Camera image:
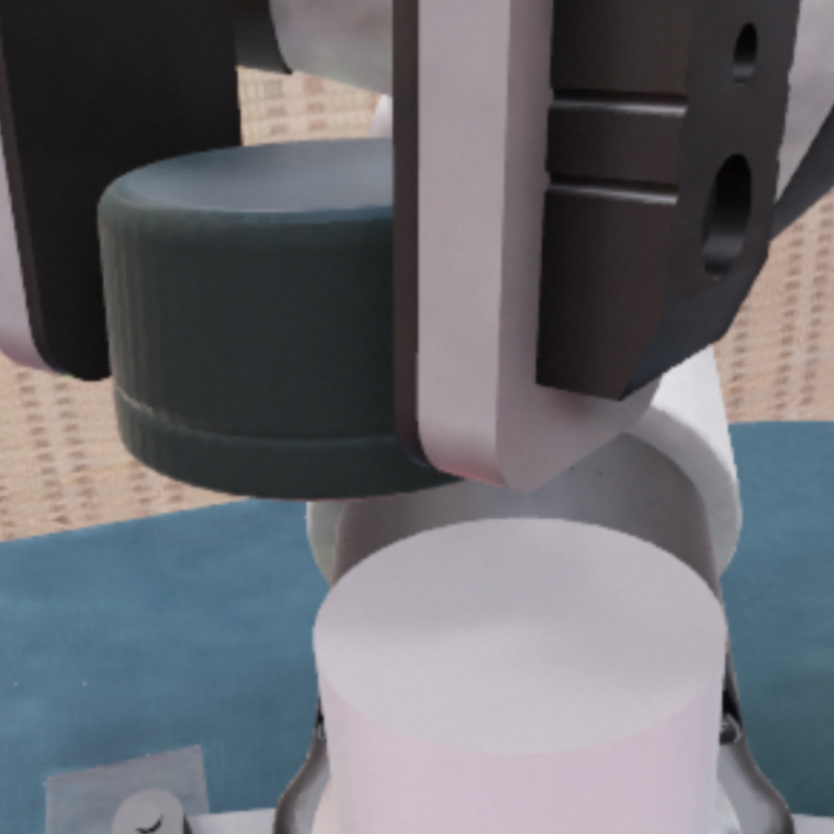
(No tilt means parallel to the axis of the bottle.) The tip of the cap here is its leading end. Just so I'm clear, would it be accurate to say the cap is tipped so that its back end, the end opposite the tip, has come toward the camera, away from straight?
No

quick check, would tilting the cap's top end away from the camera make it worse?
yes

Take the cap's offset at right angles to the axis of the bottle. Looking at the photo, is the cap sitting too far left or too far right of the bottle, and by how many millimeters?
Too far left, 11.5 mm

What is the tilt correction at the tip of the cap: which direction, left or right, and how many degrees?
Right, 3°

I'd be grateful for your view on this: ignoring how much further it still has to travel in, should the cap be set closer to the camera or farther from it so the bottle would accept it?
closer
